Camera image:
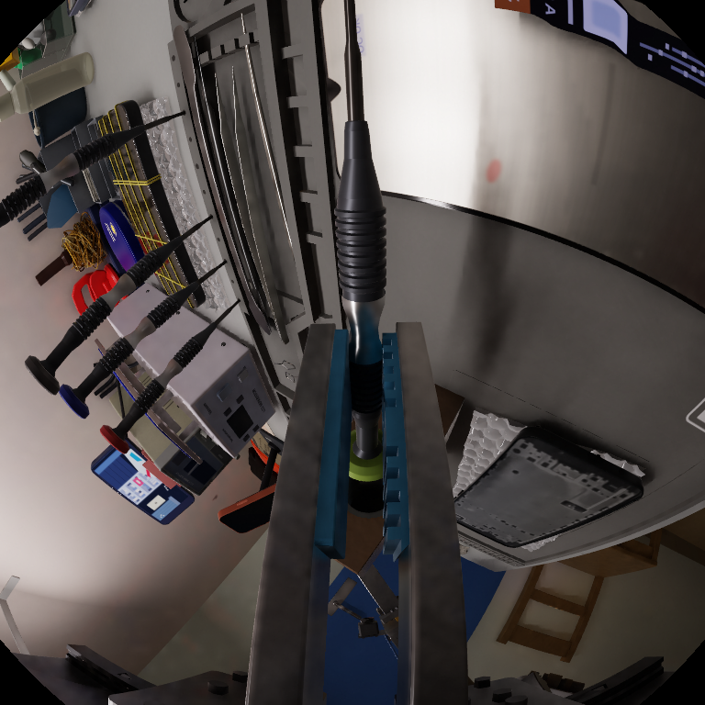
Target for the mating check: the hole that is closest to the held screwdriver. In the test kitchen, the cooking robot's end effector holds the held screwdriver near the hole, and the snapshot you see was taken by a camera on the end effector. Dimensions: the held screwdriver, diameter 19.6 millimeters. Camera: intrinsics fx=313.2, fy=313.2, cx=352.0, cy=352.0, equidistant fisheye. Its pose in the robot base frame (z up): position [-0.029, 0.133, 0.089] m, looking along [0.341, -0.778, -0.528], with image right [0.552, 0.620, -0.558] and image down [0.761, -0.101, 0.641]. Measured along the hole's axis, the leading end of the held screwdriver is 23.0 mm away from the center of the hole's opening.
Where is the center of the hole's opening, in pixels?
[369, 487]
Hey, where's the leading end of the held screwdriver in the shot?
[367, 457]
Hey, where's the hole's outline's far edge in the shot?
[367, 463]
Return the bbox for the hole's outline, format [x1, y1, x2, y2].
[342, 463, 395, 512]
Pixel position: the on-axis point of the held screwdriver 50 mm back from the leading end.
[364, 327]
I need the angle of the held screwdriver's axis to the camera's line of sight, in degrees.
34 degrees
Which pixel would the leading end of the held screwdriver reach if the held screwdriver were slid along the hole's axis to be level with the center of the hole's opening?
[368, 479]
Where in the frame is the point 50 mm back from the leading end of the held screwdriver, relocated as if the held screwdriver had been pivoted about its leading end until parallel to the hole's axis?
[361, 358]
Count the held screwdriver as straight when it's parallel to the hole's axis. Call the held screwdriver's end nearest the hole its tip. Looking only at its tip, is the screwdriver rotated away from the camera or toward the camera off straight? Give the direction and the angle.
Toward the camera, 11°
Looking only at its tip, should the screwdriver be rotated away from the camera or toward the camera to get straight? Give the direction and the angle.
Away from the camera, 11°
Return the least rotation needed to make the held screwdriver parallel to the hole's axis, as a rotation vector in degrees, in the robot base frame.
[6, 8, -6]
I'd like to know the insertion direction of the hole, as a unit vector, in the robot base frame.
[0.80, -0.60, 0.00]
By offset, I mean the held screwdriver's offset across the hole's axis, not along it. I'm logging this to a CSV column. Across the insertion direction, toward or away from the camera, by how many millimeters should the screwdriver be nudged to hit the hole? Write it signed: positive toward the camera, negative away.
4
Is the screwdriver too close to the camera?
No.
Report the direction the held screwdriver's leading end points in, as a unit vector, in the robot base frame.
[0.84, -0.52, 0.17]
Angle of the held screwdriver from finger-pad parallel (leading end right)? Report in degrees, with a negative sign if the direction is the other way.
0
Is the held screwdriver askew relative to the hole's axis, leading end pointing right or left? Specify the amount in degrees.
Left, 1 degree
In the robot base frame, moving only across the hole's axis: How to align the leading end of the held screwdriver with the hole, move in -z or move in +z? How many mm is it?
+z, 3 mm
